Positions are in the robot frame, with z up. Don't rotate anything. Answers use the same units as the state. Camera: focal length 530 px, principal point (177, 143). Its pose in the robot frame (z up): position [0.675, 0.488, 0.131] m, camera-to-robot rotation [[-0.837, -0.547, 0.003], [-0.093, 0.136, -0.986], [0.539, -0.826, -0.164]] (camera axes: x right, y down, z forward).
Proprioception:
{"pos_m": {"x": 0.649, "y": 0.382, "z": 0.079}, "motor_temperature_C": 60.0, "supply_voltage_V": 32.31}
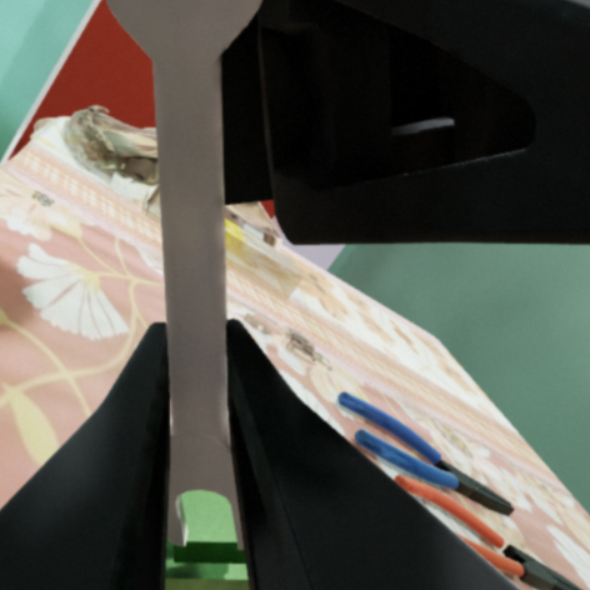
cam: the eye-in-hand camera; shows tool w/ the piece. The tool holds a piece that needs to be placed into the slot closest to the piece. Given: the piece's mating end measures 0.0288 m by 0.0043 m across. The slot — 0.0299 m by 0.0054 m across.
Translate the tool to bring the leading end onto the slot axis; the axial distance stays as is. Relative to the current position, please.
{"x": -0.006, "y": 0.000, "z": 0.004}
